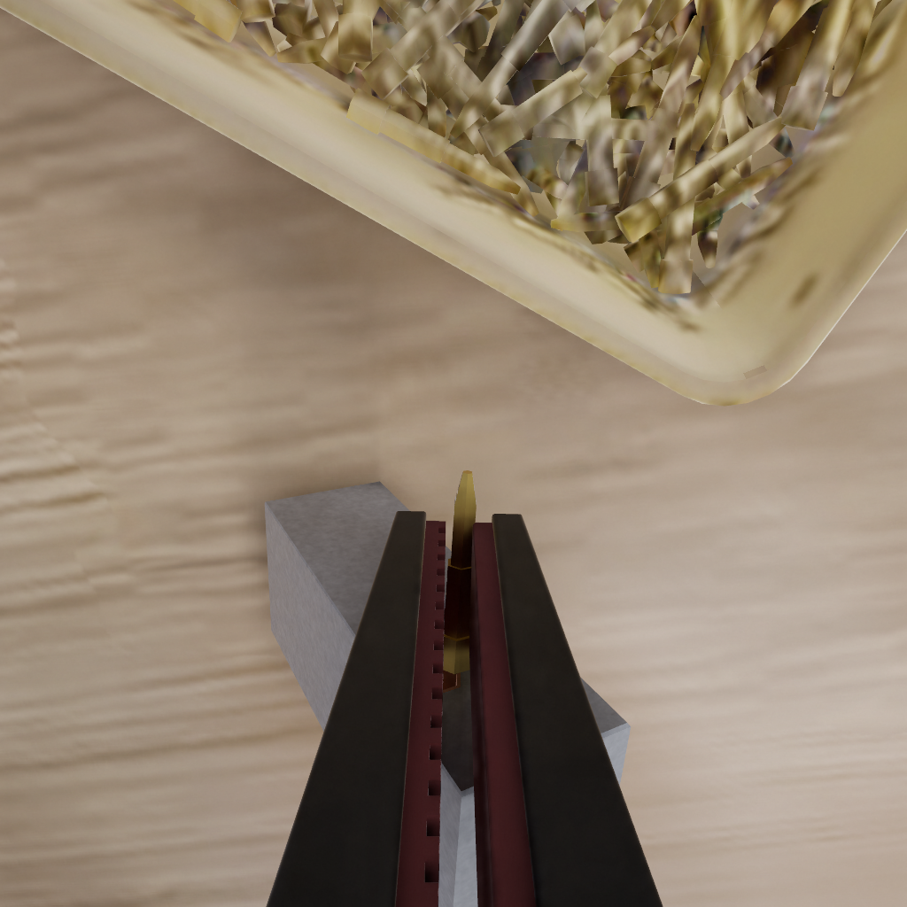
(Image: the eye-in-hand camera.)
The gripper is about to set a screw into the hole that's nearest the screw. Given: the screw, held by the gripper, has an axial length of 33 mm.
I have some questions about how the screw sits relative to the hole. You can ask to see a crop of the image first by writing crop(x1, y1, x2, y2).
crop(320, 440, 590, 710)
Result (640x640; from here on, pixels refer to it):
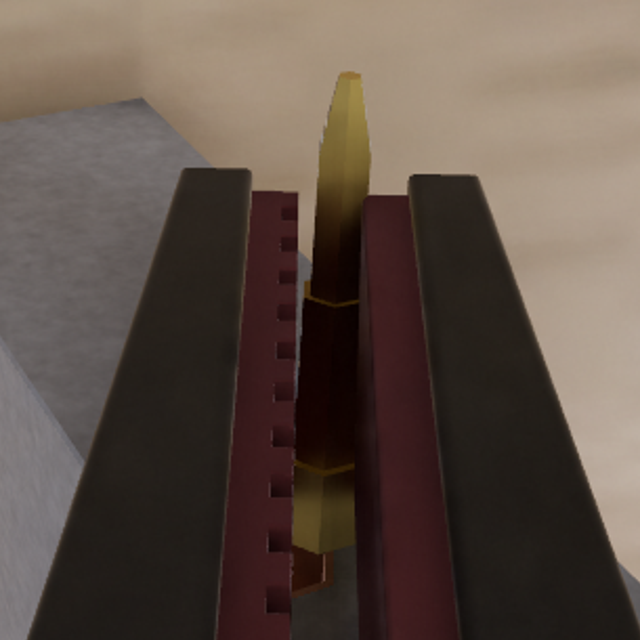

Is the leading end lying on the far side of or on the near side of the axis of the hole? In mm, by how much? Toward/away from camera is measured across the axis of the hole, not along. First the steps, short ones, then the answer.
Leading end at (318, 528), hole at (279, 560)
Gap along the axis ≈ 2.7 mm
Pushed straight in, it lands at (316, 560)
Its miss has a component of 2.5 px to the far side
Scale that way ≈ 9.64 px/mm
Offset = 2.5 / 9.64 = 0.3 mm
Final answer: 0.3 mm to the far side

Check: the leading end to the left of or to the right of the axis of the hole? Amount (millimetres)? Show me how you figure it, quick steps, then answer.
Leading end at (318, 528), hole at (279, 560)
Gap along the axis ≈ 2.7 mm
Pushed straight in, it lands at (316, 560)
Its miss has a component of 37.2 px right
Scale that way ≈ 14.42 px/mm
Offset = 37.2 / 14.42 = 2.6 mm
Final answer: 2.6 mm right

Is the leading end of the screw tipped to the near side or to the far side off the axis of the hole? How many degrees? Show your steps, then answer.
Leading end at (318, 528)
30 mm back along its center line: (347, 120)
If it were straight, that would be at (344, 137)
The difference has a component of 18.9 px to the far side
At about 6.99 px/mm, that's 18.9 / 6.99 = 2.7 mm
Its rear end leans asin(2.7 / 30) = 5° that way, so its leading end points to the near side
Final answer: 5° to the near side

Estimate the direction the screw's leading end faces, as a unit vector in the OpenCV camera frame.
[-0.06, 0.95, 0.30]

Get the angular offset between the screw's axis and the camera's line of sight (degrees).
56

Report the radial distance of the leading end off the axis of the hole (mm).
2.6
